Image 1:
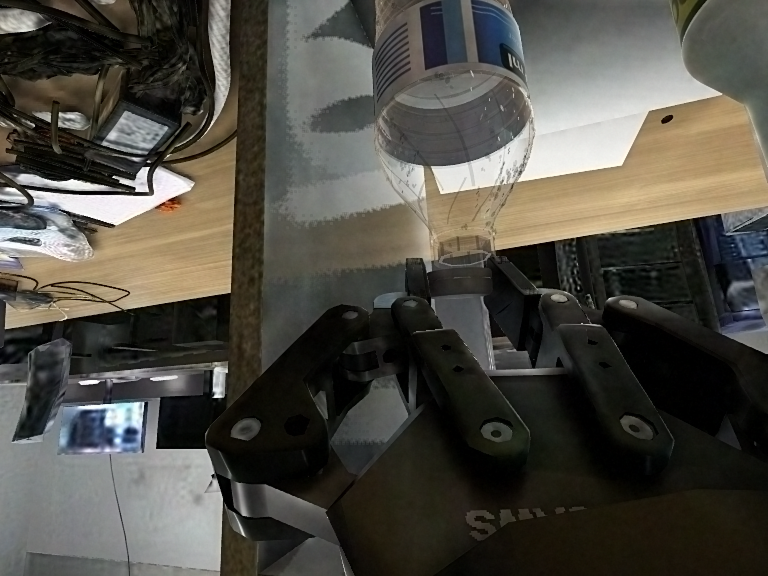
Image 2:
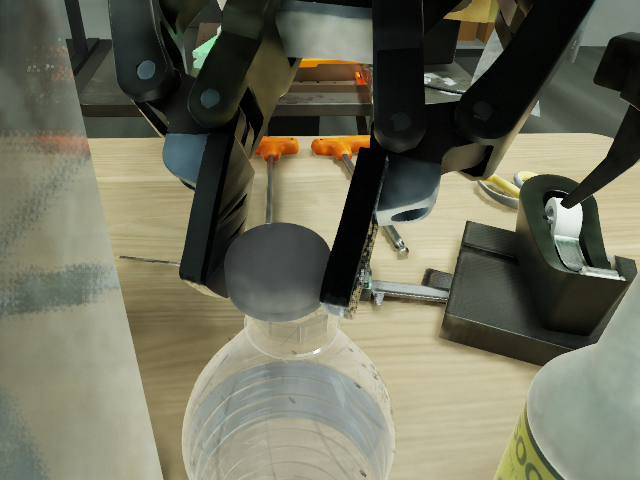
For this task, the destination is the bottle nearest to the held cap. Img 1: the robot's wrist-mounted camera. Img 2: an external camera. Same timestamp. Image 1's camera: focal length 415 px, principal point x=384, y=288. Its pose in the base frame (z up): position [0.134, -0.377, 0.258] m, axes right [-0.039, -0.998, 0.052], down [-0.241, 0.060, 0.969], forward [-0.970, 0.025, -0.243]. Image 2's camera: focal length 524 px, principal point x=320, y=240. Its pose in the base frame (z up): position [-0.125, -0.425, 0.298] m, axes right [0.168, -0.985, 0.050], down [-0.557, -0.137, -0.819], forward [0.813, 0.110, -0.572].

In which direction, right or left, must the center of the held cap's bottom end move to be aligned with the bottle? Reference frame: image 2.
Right
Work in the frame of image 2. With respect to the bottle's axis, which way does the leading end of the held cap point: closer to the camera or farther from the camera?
Farther
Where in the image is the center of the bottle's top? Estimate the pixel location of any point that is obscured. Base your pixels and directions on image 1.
x=464, y=258
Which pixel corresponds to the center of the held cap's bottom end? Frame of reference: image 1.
x=457, y=272
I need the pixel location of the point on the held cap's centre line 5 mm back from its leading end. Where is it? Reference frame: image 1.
x=458, y=285
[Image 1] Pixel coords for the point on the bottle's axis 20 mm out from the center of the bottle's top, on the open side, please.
x=469, y=307
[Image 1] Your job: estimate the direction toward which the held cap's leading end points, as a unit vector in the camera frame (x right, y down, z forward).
[-0.05, -0.99, 0.10]
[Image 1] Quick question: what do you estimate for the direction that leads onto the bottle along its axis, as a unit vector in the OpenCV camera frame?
[-0.05, -0.97, 0.24]
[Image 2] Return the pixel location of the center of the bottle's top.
x=293, y=298
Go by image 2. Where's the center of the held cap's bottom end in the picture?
x=279, y=281
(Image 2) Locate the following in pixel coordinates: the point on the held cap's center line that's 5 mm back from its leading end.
x=279, y=267
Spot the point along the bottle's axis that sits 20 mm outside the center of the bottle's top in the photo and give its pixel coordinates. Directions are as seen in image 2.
x=294, y=234
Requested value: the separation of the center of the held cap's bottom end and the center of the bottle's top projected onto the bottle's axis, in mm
5 mm
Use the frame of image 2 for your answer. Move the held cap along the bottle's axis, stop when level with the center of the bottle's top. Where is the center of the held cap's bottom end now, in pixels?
x=279, y=298
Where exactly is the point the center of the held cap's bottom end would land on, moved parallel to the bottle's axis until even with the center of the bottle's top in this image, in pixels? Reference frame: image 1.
x=455, y=259
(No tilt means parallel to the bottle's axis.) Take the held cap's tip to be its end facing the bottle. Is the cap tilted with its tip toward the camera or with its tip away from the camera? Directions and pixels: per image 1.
It's tilted 8° with its tip toward the camera.
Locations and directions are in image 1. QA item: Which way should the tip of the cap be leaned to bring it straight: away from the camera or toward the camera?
The tip should be leaned 8° away from the camera.
